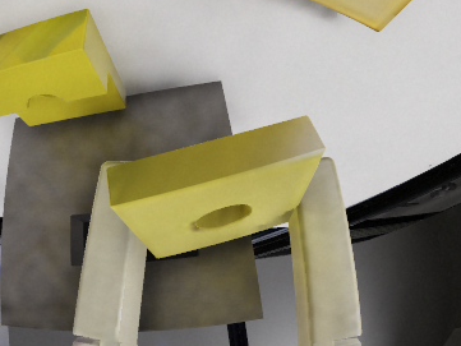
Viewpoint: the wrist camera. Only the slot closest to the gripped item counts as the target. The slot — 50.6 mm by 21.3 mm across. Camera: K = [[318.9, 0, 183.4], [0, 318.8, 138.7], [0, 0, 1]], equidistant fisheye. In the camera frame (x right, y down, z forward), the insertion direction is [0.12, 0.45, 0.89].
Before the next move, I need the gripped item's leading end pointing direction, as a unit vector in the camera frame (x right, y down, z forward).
[0.12, 0.55, 0.82]

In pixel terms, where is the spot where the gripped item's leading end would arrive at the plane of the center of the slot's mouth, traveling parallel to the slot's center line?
(217, 218)

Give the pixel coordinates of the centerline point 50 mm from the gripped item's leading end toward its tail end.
(210, 141)

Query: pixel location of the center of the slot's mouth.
(129, 235)

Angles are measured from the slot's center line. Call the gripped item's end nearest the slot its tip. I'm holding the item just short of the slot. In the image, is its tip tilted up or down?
Down

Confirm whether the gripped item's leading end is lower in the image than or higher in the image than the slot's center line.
higher

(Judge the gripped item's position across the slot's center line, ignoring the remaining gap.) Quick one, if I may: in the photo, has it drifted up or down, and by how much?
Up, 6.3 mm

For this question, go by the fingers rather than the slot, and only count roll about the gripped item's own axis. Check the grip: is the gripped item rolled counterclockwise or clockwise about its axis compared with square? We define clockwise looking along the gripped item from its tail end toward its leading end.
counterclockwise

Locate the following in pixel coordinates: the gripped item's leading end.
(217, 216)

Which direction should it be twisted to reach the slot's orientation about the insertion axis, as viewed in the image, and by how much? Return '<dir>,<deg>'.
clockwise,8
